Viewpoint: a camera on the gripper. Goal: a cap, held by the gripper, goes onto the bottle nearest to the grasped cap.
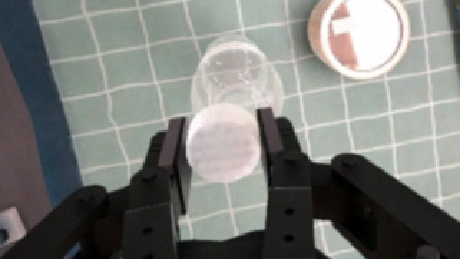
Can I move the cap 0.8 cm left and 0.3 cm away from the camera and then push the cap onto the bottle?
No. That move goes the wrong way. Tilt the cap's back end 12 degrees towards the camera, pivoting on its leading end. Shift the cap 0.8 cm right and 0.3 cm away from the camera. Then guide it straight on.
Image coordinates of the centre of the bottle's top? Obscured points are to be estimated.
(240, 118)
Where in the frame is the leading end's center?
(224, 135)
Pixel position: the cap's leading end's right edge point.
(259, 132)
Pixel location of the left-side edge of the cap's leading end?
(188, 137)
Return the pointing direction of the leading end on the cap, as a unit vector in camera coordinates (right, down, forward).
[-0.10, -0.36, 0.93]
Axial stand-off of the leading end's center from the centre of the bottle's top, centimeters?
Can't tell exactly from this far: about 2.1 to 4.3 cm. A closer look would settle it.
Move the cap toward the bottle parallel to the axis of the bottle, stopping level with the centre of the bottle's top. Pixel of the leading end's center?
(224, 113)
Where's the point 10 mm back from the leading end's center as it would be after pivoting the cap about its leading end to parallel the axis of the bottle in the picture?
(224, 143)
